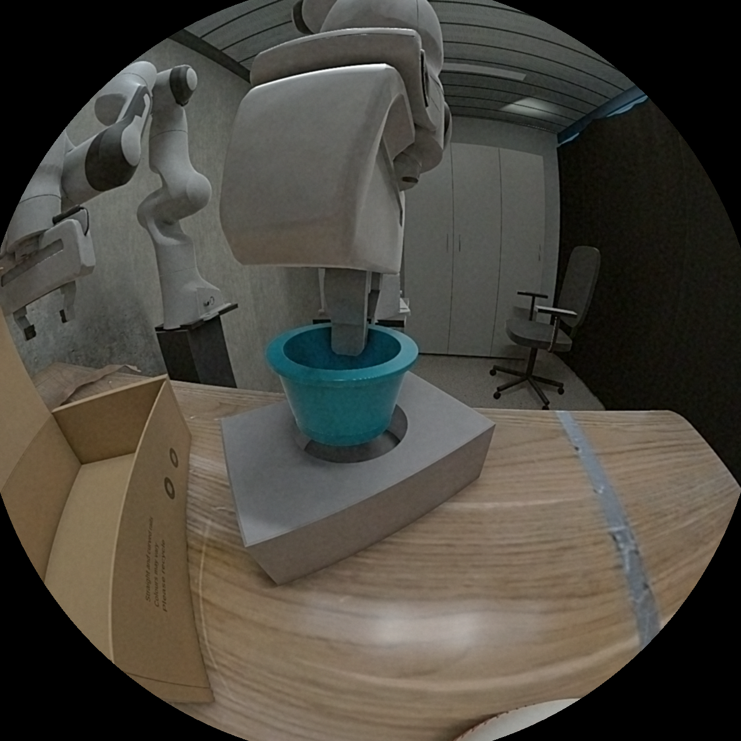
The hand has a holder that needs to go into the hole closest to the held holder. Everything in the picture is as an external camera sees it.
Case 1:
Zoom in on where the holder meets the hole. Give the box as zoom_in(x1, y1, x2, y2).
zoom_in(250, 330, 450, 530)
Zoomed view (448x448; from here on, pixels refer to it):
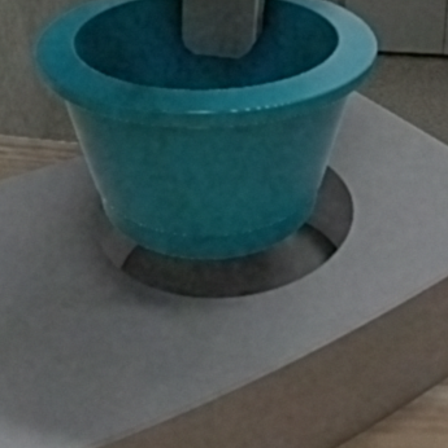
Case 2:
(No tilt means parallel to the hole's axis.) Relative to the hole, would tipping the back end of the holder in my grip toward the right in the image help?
No
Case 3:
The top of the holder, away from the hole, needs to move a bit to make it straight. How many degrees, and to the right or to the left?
4° to the left
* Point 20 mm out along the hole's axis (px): [217, 138]
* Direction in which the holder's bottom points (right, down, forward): [-0.03, 0.89, 0.45]
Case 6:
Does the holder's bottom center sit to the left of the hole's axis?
Yes
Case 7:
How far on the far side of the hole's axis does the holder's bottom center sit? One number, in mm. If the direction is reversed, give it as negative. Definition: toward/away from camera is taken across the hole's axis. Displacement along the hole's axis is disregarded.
4.2
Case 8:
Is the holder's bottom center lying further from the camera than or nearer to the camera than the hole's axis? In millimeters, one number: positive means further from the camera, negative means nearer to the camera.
4.2
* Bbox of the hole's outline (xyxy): [96, 139, 353, 298]
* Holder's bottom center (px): [209, 187]
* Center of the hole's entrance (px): [224, 205]
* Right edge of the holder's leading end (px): [314, 181]
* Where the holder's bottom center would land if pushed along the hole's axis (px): [210, 197]
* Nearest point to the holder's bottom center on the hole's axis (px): [223, 195]
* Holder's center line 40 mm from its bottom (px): [205, 41]
